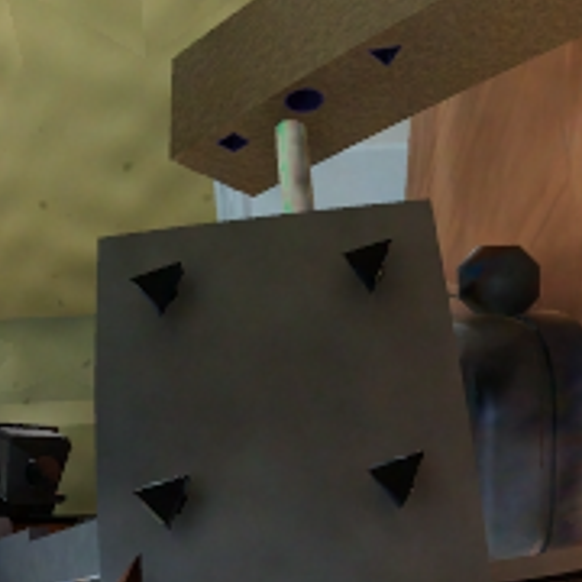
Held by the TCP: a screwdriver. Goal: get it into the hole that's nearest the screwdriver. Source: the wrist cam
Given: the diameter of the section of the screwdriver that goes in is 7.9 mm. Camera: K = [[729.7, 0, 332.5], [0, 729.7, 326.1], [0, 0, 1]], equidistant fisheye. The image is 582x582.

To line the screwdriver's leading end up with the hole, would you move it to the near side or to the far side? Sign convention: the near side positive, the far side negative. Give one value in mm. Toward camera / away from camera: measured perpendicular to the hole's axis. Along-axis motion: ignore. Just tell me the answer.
1.6

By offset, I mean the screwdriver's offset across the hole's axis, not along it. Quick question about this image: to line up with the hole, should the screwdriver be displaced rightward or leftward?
It should be displaced rightward.

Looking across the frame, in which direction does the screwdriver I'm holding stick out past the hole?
To the left.

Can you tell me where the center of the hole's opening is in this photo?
[304, 100]

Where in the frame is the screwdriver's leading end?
[290, 128]

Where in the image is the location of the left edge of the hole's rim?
[286, 102]

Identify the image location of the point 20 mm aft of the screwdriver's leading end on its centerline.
[296, 194]

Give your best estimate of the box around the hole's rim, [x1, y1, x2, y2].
[287, 90, 321, 110]

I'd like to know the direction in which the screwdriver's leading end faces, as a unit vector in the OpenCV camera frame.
[-0.10, -0.92, 0.37]

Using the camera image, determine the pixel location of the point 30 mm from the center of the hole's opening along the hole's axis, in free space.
[313, 199]

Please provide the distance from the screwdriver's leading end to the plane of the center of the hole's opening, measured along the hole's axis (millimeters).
7.5 mm

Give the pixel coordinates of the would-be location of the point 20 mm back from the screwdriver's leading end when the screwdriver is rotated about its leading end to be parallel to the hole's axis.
[295, 195]

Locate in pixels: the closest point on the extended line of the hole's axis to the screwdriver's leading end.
[306, 123]

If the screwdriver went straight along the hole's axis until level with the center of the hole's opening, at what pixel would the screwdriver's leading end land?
[288, 105]
